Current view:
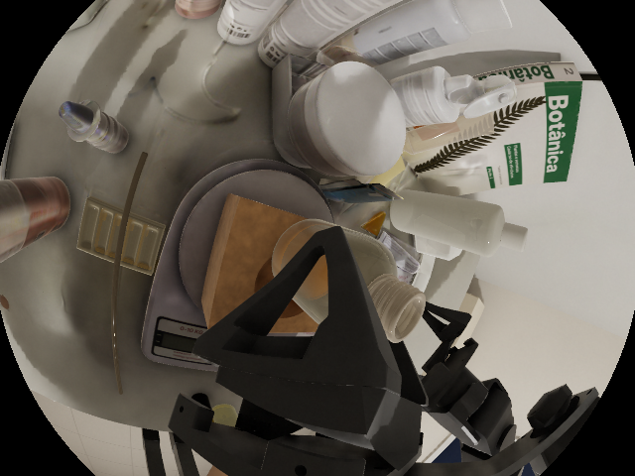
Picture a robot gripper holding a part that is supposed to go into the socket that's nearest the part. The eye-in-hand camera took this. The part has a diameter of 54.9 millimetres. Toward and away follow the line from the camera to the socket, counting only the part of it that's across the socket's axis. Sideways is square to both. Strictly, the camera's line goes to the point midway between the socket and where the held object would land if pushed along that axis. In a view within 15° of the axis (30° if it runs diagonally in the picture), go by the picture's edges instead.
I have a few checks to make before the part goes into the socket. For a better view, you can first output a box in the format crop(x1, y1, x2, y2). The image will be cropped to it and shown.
crop(220, 160, 450, 390)
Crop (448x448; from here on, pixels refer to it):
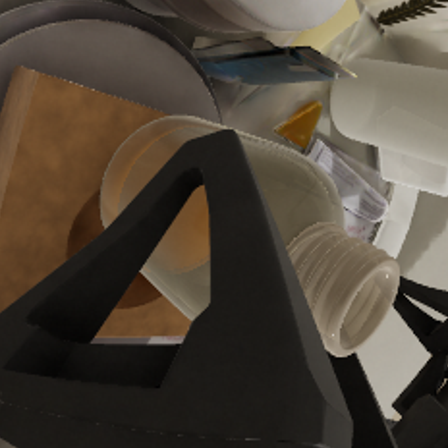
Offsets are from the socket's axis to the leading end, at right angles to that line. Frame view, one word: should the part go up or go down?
down
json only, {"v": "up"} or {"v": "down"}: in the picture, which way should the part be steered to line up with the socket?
{"v": "down"}
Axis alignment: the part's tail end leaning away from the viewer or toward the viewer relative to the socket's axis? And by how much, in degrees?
away, 0.5 degrees
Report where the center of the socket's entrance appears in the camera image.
(139, 243)
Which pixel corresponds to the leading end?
(167, 189)
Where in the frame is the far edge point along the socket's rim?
(185, 274)
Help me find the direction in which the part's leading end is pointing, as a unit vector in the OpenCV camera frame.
[-0.55, -0.25, 0.80]
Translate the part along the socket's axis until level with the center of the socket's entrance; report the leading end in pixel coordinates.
(164, 187)
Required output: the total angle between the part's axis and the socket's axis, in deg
0.6 degrees
